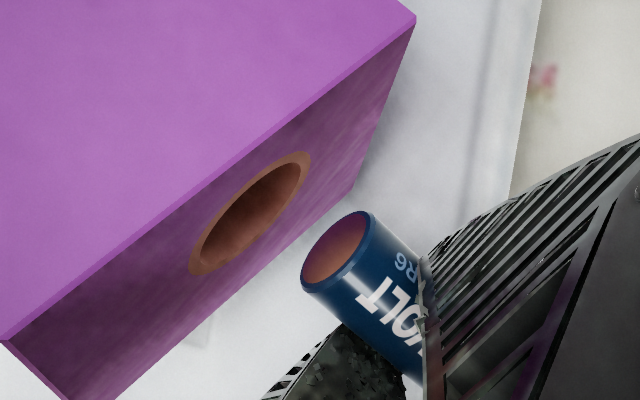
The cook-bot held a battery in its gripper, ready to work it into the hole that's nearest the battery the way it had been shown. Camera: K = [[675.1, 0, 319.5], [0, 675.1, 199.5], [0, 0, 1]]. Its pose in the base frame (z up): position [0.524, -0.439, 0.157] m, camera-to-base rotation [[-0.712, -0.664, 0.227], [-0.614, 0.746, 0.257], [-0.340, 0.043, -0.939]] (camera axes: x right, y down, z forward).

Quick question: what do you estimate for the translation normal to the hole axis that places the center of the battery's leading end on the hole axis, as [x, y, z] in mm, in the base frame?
[0.0, 3.2, 4.2]

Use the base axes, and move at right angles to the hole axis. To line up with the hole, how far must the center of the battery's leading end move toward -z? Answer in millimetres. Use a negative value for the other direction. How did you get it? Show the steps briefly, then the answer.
Move toward the bottom of the picture ≈ 4.4 mm, along [0.00, 0.95, 0.32]
Move away from the viewer ≈ -3.0 mm, along [0.00, 0.32, -0.95]
z: 4.4 × 0.32 + -3.0 × -0.95 = 4.3 mm
So: -4.3

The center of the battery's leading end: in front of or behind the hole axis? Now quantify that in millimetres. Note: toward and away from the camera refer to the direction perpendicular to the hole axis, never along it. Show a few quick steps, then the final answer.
Leading end at (333, 247), hole at (252, 214)
Gap along the axis ≈ 10.6 mm
Pushed straight in, it lands at (278, 195)
Its miss has a component of 6.1 px away from the viewer
Scale that way ≈ 2.04 px/mm
Offset = 6.1 / 2.04 = 3.0 mm
So: 3.0 mm behind

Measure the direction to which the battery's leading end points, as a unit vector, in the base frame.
[0.84, -0.13, 0.53]

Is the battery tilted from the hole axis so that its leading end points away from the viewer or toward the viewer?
Toward

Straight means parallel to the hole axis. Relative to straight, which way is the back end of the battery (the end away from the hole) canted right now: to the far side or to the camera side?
Far side

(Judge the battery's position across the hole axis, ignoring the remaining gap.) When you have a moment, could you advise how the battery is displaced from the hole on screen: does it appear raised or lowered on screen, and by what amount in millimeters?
Raised, 4.4 mm

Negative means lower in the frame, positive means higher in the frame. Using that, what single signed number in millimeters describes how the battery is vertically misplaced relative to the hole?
+4.4 mm
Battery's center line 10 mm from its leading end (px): (382, 290)
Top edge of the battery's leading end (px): (367, 208)
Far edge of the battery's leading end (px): (317, 236)
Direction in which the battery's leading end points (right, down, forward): [-0.70, -0.63, -0.34]
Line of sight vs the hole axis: 74°
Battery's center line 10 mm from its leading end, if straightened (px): (387, 298)
